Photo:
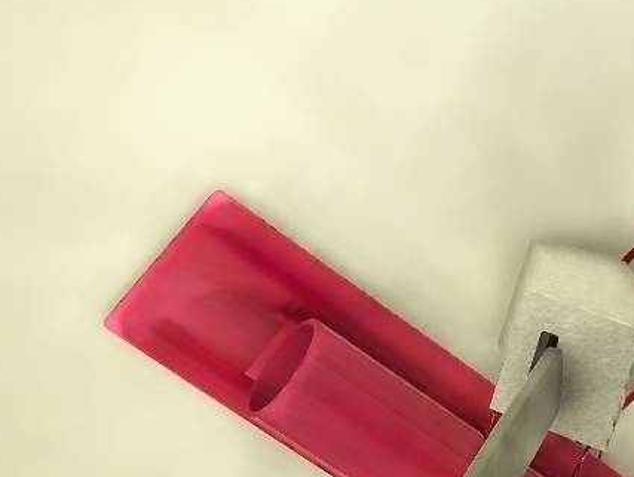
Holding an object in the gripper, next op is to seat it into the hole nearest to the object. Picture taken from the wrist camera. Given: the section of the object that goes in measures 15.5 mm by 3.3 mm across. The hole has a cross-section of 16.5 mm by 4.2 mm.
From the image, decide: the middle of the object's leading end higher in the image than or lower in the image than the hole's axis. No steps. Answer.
lower
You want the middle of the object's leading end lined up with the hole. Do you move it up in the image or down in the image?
up
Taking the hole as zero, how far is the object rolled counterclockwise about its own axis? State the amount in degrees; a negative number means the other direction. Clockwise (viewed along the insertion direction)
14
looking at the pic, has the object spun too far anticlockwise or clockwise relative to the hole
anticlockwise
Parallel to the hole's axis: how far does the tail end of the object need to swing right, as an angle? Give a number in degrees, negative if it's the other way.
-1
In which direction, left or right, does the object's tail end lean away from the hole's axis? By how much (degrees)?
right, 1°
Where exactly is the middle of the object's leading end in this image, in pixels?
[555, 376]
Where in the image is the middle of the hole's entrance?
[540, 367]
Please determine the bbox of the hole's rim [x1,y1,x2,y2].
[520, 329, 559, 405]
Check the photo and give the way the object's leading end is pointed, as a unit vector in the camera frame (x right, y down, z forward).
[0.20, -0.06, 0.98]
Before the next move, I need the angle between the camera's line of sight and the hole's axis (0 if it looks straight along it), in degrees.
19°
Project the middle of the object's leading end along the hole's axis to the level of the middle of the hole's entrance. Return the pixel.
[555, 376]
